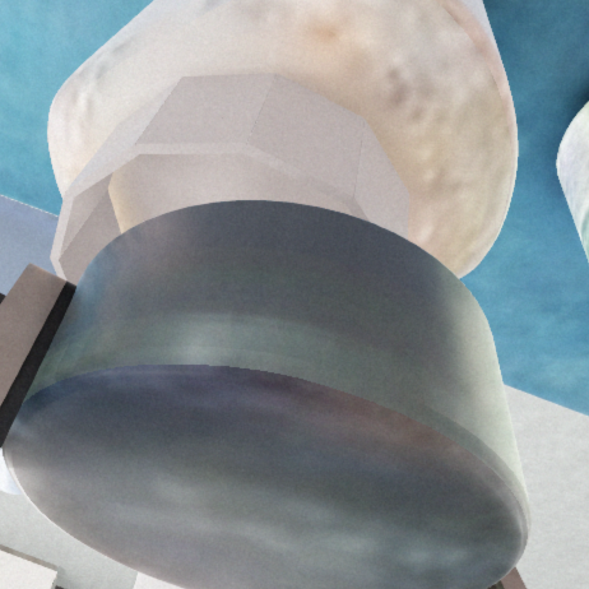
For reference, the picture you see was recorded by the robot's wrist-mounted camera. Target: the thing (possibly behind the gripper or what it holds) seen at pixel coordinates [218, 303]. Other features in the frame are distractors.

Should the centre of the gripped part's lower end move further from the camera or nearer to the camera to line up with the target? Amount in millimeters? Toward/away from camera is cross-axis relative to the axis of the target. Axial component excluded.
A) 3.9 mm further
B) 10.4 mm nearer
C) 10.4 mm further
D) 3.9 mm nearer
D

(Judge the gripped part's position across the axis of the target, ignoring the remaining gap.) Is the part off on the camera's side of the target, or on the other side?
the other side

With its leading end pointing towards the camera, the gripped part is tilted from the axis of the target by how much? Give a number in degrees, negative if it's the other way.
1

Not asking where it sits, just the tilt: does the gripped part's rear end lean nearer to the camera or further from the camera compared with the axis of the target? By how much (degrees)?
1° further

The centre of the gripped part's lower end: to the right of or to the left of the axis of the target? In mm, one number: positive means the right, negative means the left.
10.0

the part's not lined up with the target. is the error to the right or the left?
to the right

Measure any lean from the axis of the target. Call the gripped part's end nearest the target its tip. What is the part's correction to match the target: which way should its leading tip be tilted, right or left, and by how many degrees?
Right, 4 degrees

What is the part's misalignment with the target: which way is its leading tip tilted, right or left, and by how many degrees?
Left, 4 degrees

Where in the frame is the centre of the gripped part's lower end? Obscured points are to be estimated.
x=268, y=367

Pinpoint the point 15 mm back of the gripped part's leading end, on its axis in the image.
x=254, y=457

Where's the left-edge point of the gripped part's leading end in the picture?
x=71, y=319

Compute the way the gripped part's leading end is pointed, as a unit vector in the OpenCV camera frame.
[0.19, -0.71, 0.68]

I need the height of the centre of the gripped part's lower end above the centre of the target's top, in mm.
6.0

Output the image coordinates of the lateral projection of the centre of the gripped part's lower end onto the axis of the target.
x=208, y=332

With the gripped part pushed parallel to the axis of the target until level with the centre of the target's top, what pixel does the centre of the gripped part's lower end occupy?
x=275, y=338

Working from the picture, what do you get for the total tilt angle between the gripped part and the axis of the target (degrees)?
4
